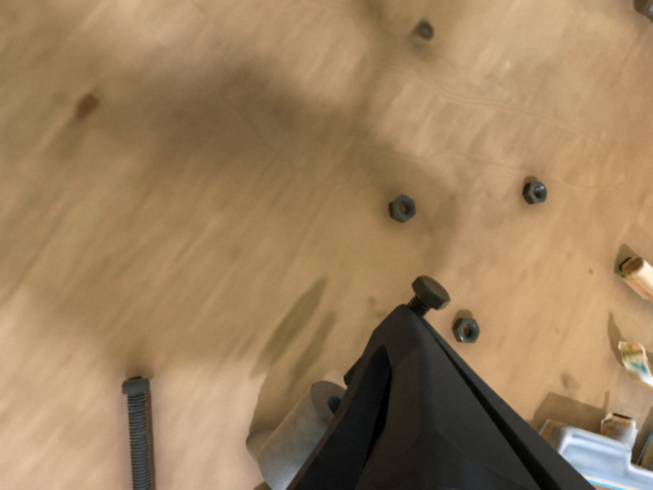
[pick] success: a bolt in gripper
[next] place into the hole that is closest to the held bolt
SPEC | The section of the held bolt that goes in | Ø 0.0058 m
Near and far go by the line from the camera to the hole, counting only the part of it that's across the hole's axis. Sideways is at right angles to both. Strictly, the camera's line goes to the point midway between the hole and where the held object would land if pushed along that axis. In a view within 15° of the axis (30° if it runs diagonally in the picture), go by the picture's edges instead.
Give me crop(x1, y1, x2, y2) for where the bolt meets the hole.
crop(290, 330, 400, 440)
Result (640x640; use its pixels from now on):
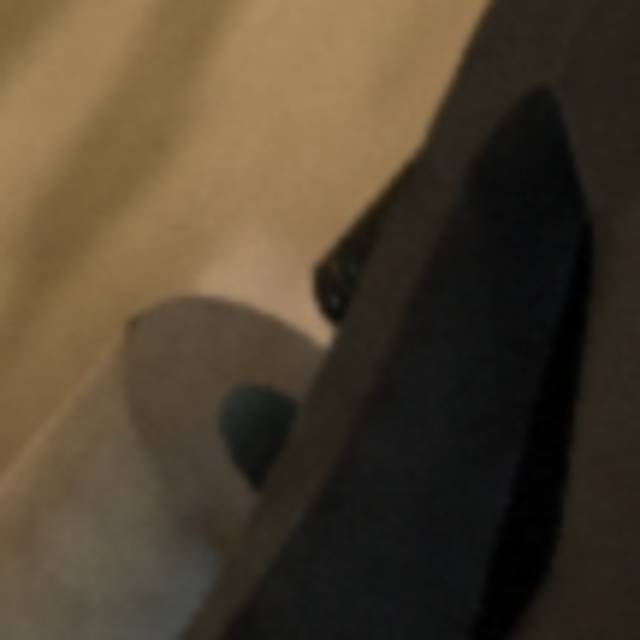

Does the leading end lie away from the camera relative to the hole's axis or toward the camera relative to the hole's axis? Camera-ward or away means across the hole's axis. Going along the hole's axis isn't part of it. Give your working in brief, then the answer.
Leading end at [352, 308], hole at [292, 456]
Gap along the axis ≈ 5.0 mm
Pushed straight in, it lands at [298, 372]
Its miss has a component of 64.9 px away from the camera
Scale that way ≈ 10.34 px/mm
Offset = 64.9 / 10.34 = 6.3 mm
Answer: away

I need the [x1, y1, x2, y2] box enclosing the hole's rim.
[219, 384, 364, 531]

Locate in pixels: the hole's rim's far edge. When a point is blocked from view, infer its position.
[322, 419]

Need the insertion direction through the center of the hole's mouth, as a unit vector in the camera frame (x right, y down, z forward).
[-0.56, 0.77, 0.32]

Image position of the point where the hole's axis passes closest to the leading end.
[348, 391]
